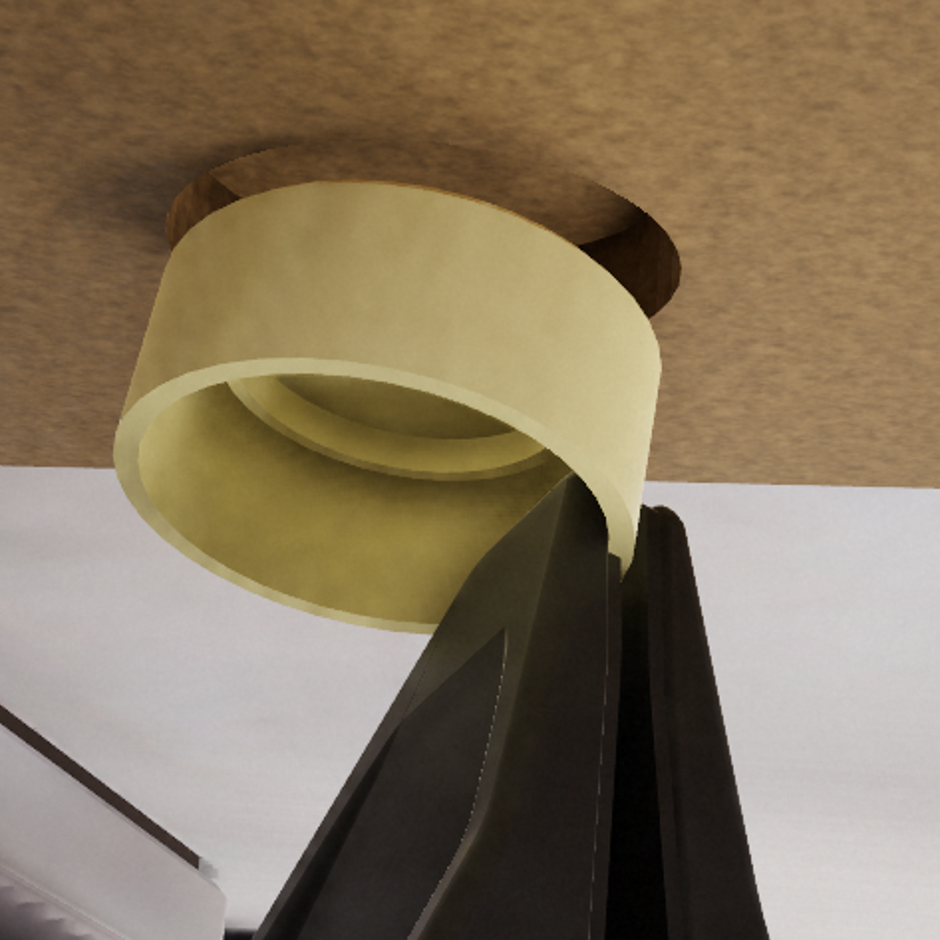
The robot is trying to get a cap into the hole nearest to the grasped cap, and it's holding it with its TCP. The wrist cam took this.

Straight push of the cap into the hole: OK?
Not yet. Swing the cap's back end 6 degrees right and 11 degrees to the far side, pivoting on its leading end. Move the cap 3 mm to the far side. Then push it straight in.
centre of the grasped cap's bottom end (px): (412, 326)
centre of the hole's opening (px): (422, 258)
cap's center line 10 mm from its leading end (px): (381, 464)
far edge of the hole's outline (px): (412, 354)
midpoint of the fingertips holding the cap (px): (578, 542)
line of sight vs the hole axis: 66 degrees
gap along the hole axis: 6 mm
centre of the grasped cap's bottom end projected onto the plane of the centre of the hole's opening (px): (421, 235)
